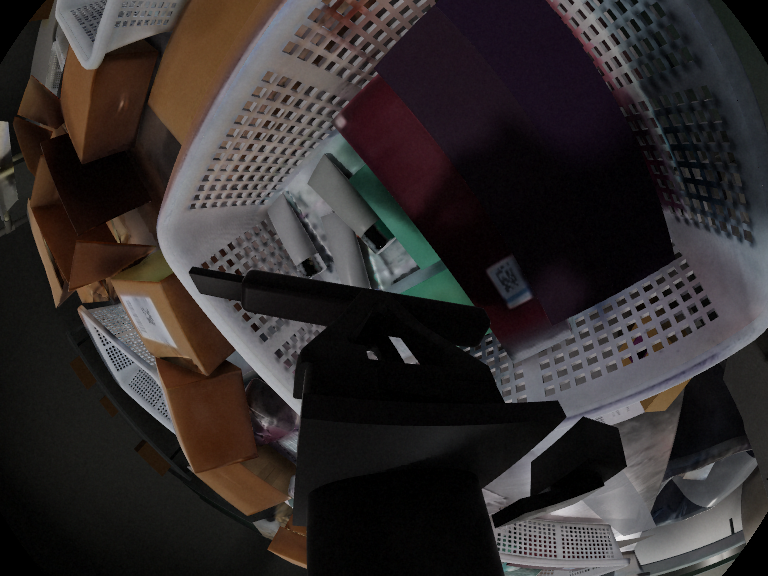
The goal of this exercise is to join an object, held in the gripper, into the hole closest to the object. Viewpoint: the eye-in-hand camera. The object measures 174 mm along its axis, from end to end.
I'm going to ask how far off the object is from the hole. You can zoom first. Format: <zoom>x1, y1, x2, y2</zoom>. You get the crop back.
<zoom>300, 110, 730, 540</zoom>
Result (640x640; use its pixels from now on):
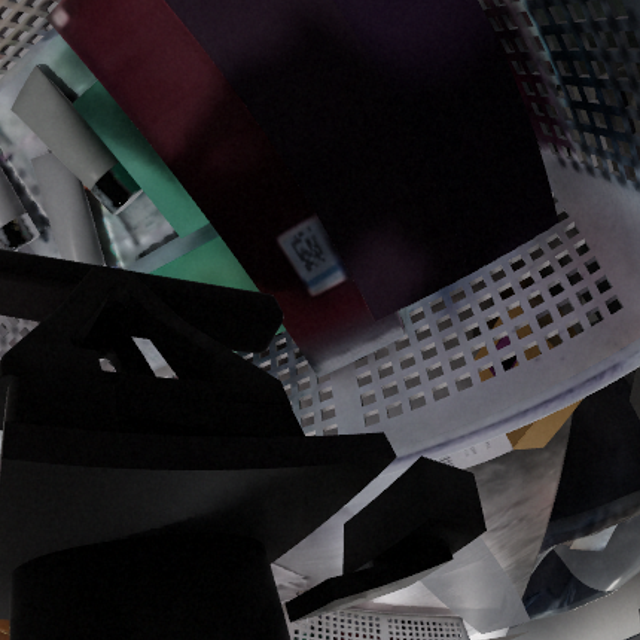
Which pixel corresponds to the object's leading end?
[272, 325]
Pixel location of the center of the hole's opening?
[505, 355]
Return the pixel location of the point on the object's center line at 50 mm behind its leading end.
[161, 308]
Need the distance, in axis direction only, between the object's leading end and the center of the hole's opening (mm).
154 mm
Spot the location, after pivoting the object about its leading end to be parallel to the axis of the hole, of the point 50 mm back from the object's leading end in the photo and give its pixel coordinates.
[155, 307]
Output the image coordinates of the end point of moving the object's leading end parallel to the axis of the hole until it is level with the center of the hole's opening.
[519, 356]
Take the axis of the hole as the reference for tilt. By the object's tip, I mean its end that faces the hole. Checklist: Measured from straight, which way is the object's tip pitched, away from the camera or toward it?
The tip is pitched 15° away from the camera.
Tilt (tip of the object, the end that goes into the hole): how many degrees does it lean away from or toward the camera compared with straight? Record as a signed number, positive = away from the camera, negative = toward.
15°
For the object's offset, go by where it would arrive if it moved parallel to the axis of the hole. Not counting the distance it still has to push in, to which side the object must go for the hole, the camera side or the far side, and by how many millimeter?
To the far side, 12 mm.
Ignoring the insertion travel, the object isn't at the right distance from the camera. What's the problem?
It's too close to the camera.
